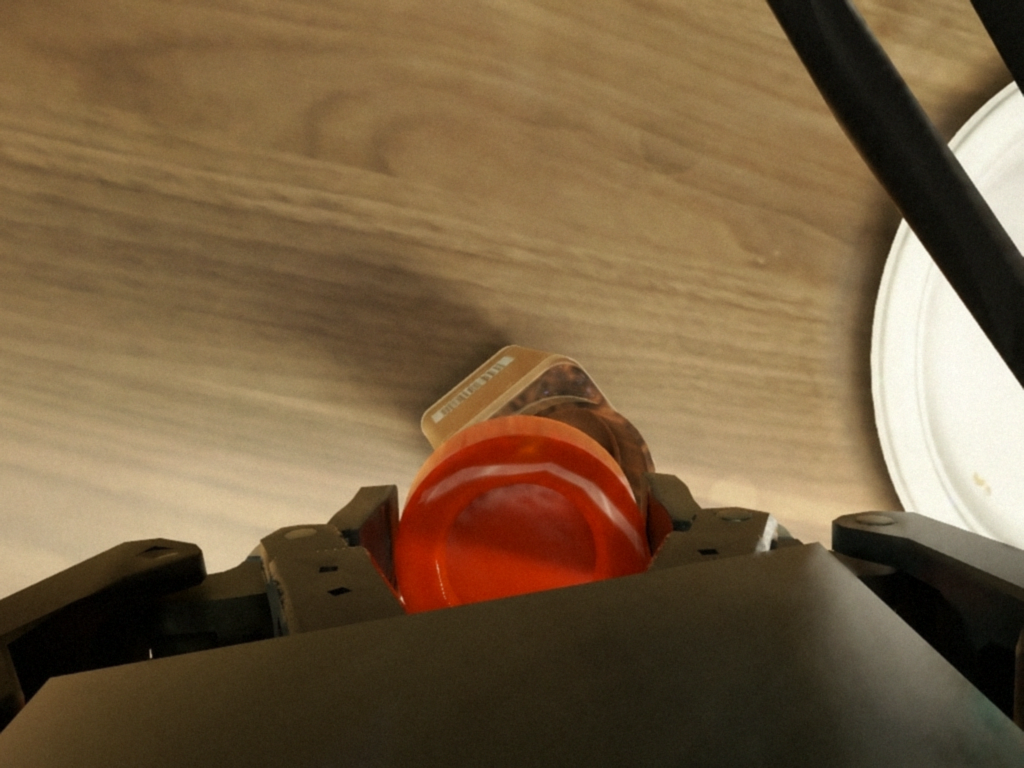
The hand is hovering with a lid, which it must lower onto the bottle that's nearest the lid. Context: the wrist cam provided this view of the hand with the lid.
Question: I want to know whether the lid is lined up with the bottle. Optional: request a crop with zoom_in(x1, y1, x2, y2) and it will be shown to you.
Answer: zoom_in(200, 188, 780, 768)
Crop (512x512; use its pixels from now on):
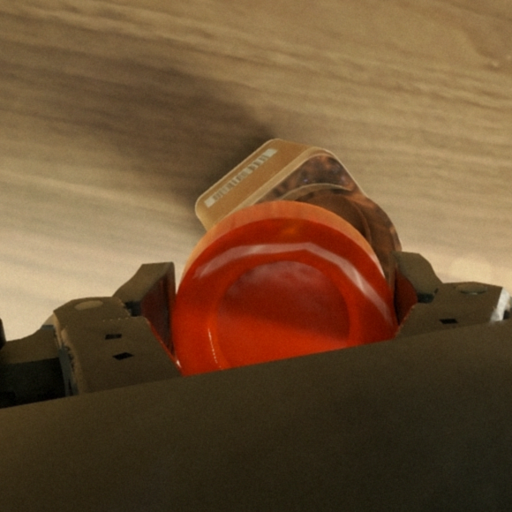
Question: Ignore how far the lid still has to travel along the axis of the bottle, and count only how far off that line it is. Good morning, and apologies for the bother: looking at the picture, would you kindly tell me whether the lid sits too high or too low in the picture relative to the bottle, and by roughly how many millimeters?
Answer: Too low, by 2.3 mm
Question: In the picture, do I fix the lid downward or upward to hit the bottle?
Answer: Fix it upward in the picture.
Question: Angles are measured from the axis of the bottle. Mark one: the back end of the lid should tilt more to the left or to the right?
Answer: right
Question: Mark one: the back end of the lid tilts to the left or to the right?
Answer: left
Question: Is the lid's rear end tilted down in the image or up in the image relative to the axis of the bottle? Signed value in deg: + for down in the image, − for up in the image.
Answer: 4.0
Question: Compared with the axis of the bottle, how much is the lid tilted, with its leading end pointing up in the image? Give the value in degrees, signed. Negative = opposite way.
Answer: 4.0
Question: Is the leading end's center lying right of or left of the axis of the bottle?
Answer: left
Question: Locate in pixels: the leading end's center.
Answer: [282, 303]
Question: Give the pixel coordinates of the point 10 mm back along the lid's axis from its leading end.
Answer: [283, 318]
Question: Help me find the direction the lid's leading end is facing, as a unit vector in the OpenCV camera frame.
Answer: [0.00, -0.15, 0.99]
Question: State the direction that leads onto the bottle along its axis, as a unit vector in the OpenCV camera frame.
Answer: [-0.17, -0.08, 0.98]
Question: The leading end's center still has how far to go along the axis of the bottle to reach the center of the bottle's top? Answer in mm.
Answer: 32.8 mm
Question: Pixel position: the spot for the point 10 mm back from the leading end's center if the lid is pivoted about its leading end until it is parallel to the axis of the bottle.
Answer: [291, 314]
